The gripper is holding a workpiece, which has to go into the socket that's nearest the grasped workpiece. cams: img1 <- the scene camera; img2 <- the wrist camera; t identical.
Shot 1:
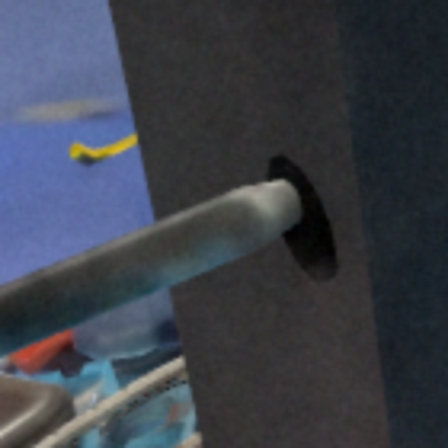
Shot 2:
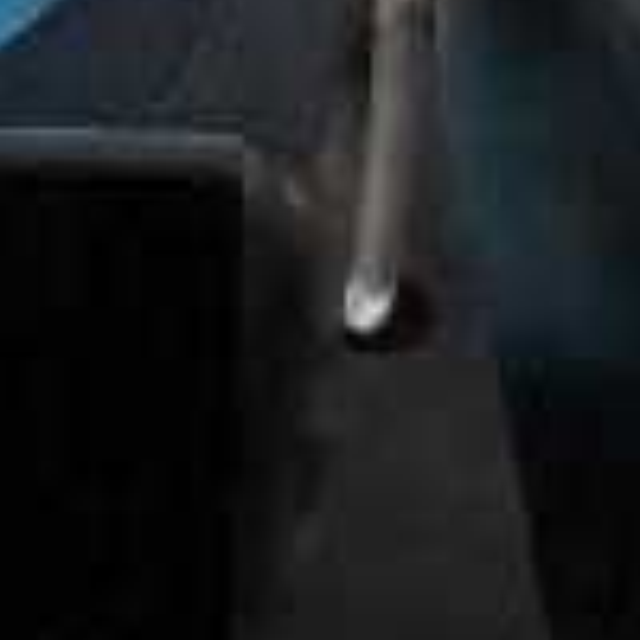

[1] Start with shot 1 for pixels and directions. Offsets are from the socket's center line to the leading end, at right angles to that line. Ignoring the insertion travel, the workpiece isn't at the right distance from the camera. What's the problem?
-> It's too close to the camera.

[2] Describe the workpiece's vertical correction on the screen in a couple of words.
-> Move it down

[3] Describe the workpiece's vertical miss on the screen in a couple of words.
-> Too far up

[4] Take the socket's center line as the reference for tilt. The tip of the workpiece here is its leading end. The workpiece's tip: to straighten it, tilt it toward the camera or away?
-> Toward, by 12.1°.

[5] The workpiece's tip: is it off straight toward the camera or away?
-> Away, by 12.1°.
